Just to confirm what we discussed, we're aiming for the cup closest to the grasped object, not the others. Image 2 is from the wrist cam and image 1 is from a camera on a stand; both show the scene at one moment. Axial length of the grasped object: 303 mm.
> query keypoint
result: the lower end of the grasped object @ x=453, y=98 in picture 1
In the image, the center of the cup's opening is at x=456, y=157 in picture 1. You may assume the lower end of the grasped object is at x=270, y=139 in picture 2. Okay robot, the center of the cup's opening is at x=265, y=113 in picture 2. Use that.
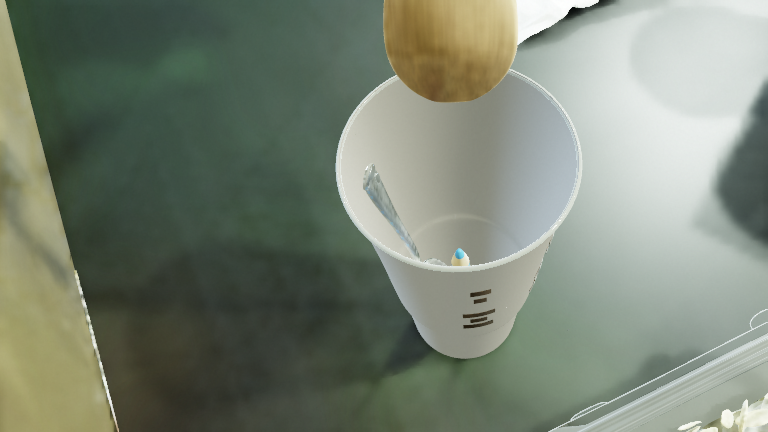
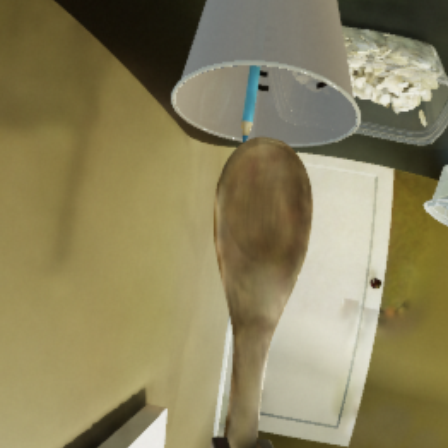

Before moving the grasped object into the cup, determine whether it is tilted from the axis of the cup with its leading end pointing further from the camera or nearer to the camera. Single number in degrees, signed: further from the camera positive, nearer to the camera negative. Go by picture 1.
-7.7
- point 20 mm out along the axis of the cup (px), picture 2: x=262, y=146
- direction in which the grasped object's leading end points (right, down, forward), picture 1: [0.09, 0.57, 0.81]
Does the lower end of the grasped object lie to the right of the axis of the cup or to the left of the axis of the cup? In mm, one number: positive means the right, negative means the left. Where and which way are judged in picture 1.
0
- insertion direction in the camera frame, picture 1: [0.10, 0.46, 0.88]
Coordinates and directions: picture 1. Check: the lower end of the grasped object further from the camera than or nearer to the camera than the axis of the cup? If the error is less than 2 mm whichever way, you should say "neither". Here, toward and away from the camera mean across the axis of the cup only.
further
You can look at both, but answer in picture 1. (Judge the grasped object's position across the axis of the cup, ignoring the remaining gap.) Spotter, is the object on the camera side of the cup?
No
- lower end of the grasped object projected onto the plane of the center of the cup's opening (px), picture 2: x=273, y=103
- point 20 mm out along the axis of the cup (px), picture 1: x=455, y=130
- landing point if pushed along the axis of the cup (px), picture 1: x=454, y=128
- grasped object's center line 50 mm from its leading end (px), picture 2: x=265, y=237
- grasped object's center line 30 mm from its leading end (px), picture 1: x=451, y=41
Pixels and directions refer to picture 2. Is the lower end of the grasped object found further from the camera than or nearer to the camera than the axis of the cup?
nearer
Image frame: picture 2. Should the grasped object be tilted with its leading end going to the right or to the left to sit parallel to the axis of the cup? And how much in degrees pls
right, 2.3 deg
